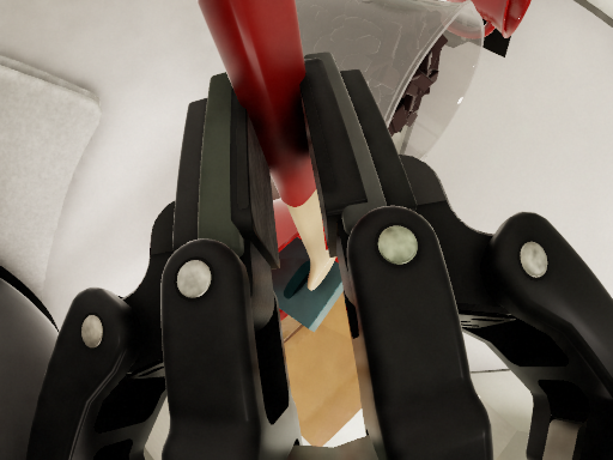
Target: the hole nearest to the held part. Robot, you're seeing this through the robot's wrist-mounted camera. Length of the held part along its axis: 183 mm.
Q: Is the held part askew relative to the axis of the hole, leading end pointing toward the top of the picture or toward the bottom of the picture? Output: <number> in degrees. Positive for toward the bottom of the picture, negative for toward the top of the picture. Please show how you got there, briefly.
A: Leading end at (323, 275)
50 mm back along its center line: (317, 254)
If it were straight, that would be at (317, 252)
The difference has a component of 1.9 px toward the bottom of the picture
At about 1.81 px/mm, that's 1.9 / 1.81 = 1.0 mm
Its tail end leans asin(1.0 / 50) = 1° that way, so its leading end points toward the top of the picture
Answer: -1

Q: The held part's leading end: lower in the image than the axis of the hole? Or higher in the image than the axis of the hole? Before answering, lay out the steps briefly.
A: Leading end at (323, 275), hole at (299, 279)
Gap along the axis ≈ 17.6 mm
Pushed straight in, it lands at (324, 281)
Its miss has a component of 2.1 px toward the bottom of the picture
Scale that way ≈ 1.29 px/mm
Offset = 2.1 / 1.29 = 1.6 mm
Answer: lower

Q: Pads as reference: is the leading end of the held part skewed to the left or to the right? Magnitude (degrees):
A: right, 1 deg

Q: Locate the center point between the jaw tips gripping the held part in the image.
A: (278, 100)

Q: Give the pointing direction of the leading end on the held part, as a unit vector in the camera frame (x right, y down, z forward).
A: [0.11, 0.37, 0.92]

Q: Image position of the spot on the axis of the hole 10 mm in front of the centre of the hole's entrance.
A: (297, 276)

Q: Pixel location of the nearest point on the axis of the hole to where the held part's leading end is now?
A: (295, 273)

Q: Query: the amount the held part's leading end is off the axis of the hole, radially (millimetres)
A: 19.6 mm
